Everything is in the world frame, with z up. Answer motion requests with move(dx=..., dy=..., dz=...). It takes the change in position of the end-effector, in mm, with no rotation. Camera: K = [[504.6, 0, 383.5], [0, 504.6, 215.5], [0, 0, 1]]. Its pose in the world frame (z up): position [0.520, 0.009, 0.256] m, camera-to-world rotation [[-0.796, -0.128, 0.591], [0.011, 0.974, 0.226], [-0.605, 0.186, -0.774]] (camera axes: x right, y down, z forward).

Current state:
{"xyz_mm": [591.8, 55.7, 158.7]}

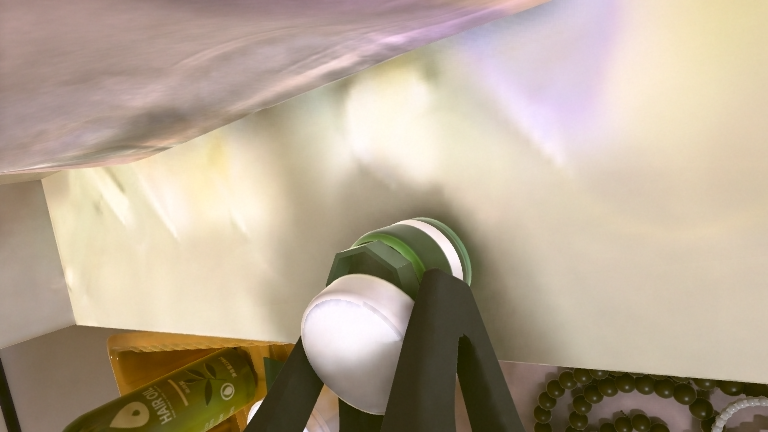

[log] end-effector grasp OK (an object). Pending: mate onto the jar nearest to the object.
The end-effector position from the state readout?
[591.8, 55.7, 158.7]
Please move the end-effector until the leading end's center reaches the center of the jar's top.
move(dx=6.5, dy=-6.5, dz=-3.7)
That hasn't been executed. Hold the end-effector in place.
move(dx=0.0, dy=0.0, dz=0.0)
